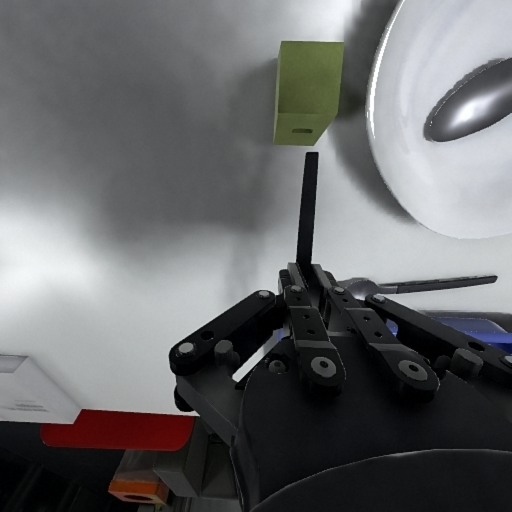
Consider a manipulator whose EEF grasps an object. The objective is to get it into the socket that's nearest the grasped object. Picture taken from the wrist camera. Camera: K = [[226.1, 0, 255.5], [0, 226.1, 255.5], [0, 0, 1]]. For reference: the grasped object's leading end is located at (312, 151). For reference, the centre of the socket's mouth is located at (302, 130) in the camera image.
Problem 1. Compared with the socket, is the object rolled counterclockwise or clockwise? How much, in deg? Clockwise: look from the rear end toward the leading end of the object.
Unclear from this view: somewhere between 4 degrees clockwise and 30 degrees counterclockwise. A closer look or another angle would help.
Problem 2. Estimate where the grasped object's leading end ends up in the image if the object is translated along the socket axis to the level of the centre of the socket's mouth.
(313, 132)
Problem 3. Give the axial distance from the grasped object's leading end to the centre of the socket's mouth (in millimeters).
12 mm
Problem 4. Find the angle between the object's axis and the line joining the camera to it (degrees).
76 degrees
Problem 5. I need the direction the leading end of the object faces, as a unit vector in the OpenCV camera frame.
[0.04, -0.98, -0.19]
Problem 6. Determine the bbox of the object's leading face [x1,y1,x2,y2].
[305, 151, 319, 152]
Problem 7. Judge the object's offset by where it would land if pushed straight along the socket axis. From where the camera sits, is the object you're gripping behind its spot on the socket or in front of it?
Behind
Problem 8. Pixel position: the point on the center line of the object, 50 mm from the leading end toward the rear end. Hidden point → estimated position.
(305, 227)
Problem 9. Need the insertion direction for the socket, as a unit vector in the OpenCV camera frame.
[0.04, -0.98, -0.18]
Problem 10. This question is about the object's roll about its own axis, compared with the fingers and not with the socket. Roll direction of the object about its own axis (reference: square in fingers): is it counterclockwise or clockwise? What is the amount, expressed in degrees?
Hard to tell from this view: somewhere between 15 degrees clockwise and 18 degrees counterclockwise. A closer look or another angle would help.
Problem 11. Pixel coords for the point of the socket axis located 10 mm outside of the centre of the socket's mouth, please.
(301, 147)
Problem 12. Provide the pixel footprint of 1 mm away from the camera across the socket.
0.6
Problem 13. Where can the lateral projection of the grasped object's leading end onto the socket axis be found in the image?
(301, 150)
